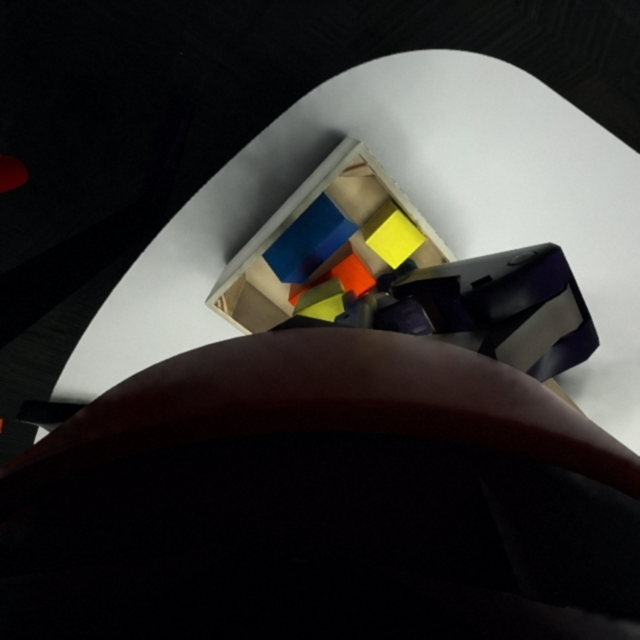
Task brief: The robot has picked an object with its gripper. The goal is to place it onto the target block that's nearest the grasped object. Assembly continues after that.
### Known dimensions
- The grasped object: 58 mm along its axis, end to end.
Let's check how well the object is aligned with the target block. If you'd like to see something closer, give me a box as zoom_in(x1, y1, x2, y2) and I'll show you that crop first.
zoom_in(220, 220, 400, 400)
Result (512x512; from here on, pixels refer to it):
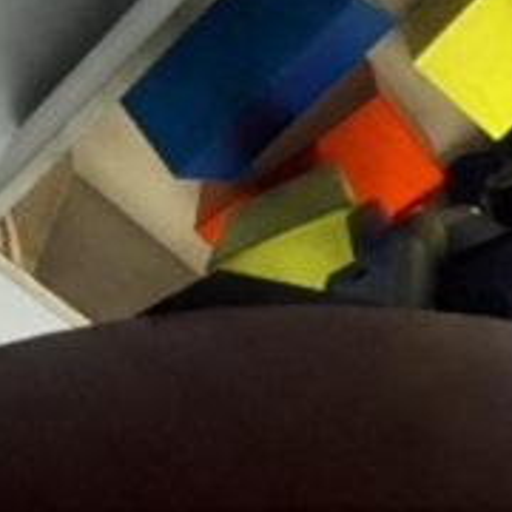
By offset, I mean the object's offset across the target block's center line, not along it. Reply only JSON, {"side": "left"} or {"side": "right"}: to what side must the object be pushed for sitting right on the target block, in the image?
{"side": "right"}
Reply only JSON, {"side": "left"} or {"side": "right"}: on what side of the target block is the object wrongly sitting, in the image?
{"side": "left"}
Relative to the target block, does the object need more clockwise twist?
No.
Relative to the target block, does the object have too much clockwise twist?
Yes.
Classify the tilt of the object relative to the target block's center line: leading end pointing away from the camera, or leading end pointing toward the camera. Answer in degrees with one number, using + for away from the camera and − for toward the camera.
17
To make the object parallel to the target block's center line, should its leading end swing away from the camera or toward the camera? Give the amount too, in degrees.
17 degrees toward
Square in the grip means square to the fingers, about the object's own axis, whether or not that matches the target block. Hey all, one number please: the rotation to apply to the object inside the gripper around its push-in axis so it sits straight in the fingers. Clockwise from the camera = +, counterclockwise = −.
-5°
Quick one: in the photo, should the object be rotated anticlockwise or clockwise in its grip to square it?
It should be rotated anticlockwise in its grip.
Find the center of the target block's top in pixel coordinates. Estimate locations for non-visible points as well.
[317, 204]
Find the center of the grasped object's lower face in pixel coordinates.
[306, 239]
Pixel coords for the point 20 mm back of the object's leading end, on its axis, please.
[307, 258]
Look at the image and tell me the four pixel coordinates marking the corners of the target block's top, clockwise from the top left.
[191, 230], [378, 91], [447, 179], [263, 305]
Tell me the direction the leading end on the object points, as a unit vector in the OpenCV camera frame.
[0.01, -0.24, 0.97]
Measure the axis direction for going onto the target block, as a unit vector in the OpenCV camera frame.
[-0.01, -0.52, 0.86]
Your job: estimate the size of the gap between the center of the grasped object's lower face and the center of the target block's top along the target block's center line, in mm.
18
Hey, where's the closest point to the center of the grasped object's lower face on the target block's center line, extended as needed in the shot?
[321, 239]
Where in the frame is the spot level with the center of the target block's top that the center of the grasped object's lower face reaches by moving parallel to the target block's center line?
[304, 205]
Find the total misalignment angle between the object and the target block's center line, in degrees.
17
